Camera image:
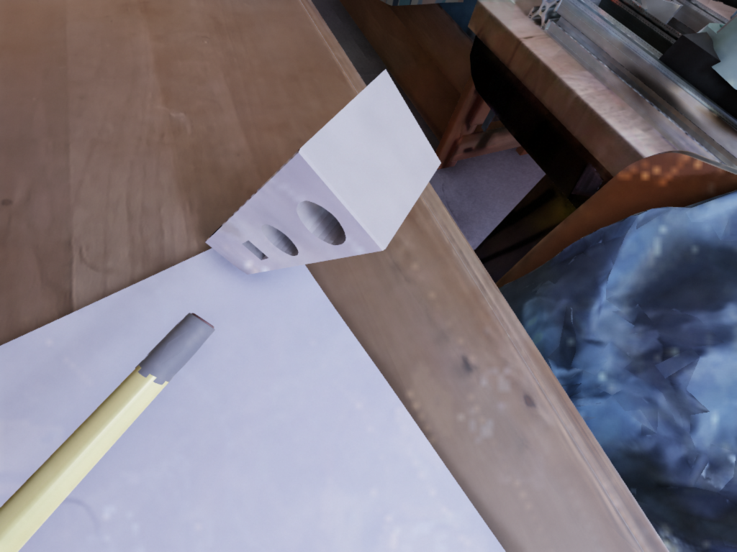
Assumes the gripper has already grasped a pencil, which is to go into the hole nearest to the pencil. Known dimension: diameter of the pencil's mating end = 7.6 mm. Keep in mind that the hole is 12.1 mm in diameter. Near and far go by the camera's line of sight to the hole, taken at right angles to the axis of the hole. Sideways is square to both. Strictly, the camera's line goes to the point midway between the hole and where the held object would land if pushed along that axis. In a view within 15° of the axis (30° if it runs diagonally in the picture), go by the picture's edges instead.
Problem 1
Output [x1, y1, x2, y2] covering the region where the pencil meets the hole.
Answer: [30, 160, 320, 450]
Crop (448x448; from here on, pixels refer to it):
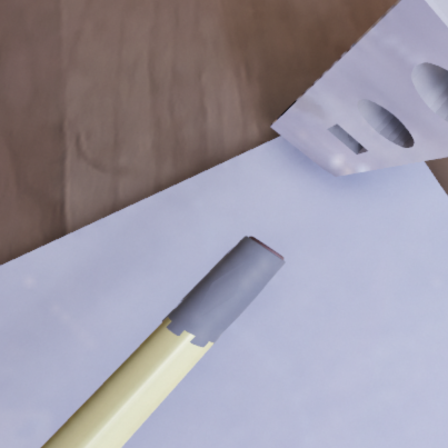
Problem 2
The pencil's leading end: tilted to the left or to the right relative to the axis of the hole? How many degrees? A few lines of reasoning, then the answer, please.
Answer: Leading end at [268, 246]
20 mm back along its center line: [157, 366]
If it were straight, that would be at [159, 366]
The difference has a component of 2.0 px to the left
At about 7.98 px/mm, that's 2.0 / 7.98 = 0.3 mm
Its rear end leans asin(0.3 / 20) = 1° that way, so its leading end points to the right
Answer: 1° right
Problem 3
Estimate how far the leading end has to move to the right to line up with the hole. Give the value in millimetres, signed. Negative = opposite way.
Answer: +0.9
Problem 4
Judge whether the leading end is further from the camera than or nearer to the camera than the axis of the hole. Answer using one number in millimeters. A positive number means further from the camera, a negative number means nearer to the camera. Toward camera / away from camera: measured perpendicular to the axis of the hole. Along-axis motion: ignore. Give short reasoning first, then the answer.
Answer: Leading end at [268, 246], hole at [385, 124]
Gap along the axis ≈ 26.8 mm
Pushed straight in, it lands at [376, 127]
Its miss has a component of 7.5 px further from the camera
Scale that way ≈ 1.87 px/mm
Offset = 7.5 / 1.87 = 4.0 mm
Answer: +4.0
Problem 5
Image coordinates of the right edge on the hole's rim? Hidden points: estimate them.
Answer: [412, 147]
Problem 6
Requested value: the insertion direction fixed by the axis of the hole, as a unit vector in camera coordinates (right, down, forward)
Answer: [0.49, -0.76, 0.43]
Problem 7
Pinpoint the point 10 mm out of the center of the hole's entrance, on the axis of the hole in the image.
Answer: [348, 166]
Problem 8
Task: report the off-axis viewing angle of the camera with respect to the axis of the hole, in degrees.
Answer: 70
